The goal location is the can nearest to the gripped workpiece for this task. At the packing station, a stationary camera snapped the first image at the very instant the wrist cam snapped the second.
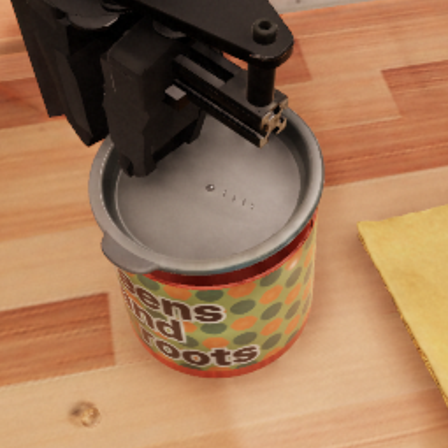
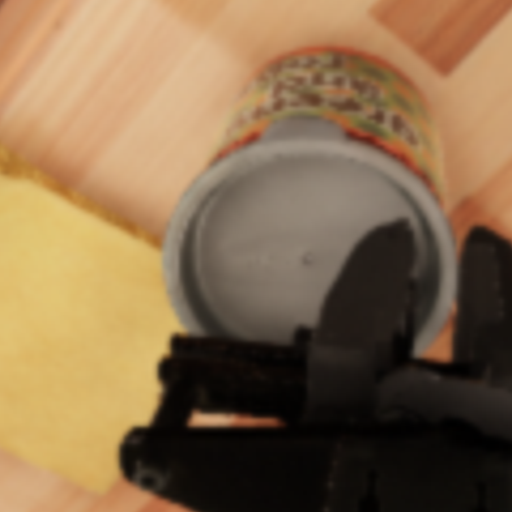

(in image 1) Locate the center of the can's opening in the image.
(209, 198)
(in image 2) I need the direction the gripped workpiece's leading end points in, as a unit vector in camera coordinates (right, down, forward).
[0.02, -0.35, 0.94]
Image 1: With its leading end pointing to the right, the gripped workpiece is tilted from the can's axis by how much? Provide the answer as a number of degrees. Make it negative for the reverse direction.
2.9
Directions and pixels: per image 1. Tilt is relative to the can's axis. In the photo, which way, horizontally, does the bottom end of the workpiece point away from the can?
Right
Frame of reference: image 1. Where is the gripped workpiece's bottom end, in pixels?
(208, 185)
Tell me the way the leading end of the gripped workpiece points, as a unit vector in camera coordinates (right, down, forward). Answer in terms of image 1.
[0.06, 0.56, 0.83]
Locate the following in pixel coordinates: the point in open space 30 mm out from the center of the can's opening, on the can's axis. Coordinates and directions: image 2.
(302, 324)
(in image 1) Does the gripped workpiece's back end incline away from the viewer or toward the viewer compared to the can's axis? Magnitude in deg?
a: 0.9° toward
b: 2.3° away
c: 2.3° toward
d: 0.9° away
c
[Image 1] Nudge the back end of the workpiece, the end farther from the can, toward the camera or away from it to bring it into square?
Away from it
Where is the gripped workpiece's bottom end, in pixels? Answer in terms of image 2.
(312, 259)
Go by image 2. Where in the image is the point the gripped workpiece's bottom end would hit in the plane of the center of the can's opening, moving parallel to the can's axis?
(314, 246)
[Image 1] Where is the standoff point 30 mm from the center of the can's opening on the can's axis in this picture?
(201, 124)
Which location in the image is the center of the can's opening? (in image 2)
(315, 245)
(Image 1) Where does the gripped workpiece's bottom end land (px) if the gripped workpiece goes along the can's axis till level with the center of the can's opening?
(209, 197)
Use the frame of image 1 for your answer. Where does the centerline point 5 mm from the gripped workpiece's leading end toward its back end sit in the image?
(206, 174)
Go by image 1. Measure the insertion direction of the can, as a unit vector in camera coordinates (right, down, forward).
[0.01, 0.60, 0.80]
